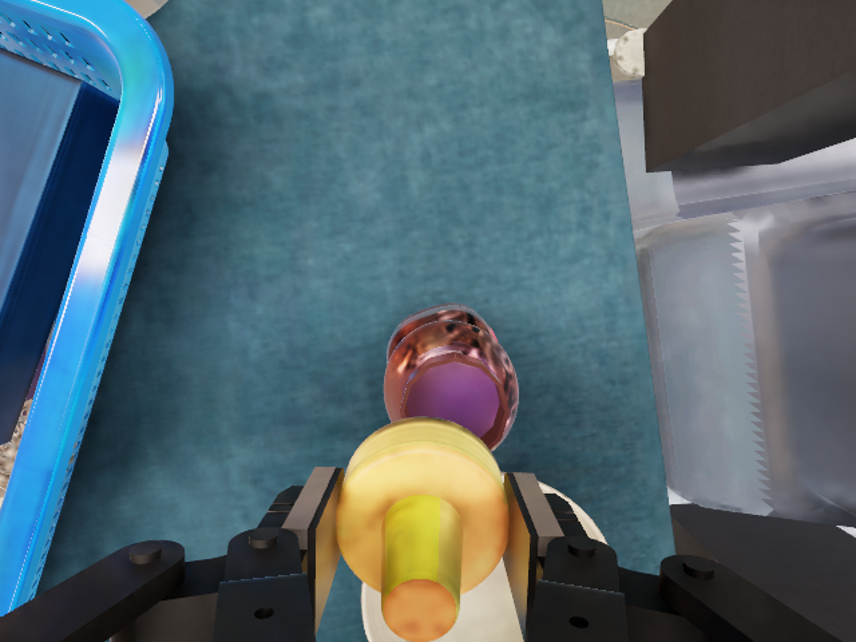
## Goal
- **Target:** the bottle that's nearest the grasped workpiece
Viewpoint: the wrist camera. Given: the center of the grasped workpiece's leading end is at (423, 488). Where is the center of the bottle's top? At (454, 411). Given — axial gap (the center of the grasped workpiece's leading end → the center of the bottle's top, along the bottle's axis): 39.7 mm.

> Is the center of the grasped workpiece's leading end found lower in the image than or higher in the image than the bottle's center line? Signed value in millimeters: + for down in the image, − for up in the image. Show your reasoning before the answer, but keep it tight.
Leading end at (423, 488), bottle at (454, 411)
Gap along the axis ≈ 39.7 mm
Pushed straight on, it lands at (424, 447)
Its miss has a component of 35.7 px down in the image
Scale that way ≈ 3.05 px/mm
Offset = 35.7 / 3.05 = 11.7 mm
So: 11.7
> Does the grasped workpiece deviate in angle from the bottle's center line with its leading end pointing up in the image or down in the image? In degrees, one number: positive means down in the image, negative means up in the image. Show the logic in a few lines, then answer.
Leading end at (423, 488)
30 mm back along its center line: (421, 555)
If it were straight, that would be at (422, 536)
The difference has a component of 20.1 px down in the image
At about 4.6 px/mm, that's 20.1 / 4.6 = 4.4 mm
Its tail end leans asin(4.4 / 30) = 8° that way, so its leading end points up in the image
So: -8
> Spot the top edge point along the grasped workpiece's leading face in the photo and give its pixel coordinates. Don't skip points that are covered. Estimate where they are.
(423, 414)
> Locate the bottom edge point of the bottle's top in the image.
(454, 464)
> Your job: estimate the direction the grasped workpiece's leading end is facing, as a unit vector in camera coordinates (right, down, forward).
[0.01, -0.21, 0.98]
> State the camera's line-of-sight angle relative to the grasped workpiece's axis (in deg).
27°
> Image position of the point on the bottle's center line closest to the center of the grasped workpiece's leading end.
(460, 444)
